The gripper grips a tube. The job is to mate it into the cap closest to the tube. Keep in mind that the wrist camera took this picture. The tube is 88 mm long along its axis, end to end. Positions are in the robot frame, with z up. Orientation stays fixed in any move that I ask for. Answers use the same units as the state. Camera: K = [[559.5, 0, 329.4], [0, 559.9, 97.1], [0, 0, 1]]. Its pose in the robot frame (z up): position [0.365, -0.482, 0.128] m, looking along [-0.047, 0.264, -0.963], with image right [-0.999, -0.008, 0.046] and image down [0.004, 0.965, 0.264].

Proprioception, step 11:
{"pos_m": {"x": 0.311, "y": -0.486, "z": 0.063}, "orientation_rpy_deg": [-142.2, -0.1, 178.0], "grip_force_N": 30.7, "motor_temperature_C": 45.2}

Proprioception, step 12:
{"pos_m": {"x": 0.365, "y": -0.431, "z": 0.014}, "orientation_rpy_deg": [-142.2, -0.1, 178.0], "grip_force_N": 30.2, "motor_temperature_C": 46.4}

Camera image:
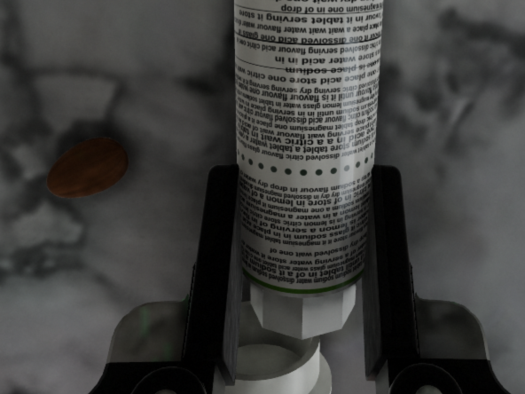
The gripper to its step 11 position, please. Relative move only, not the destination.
{"x": -0.054, "y": -0.055, "z": 0.049}
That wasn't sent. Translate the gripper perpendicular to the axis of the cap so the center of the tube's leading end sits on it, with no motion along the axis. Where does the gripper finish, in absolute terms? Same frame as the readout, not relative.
{"x": 0.375, "y": -0.431, "z": 0.014}
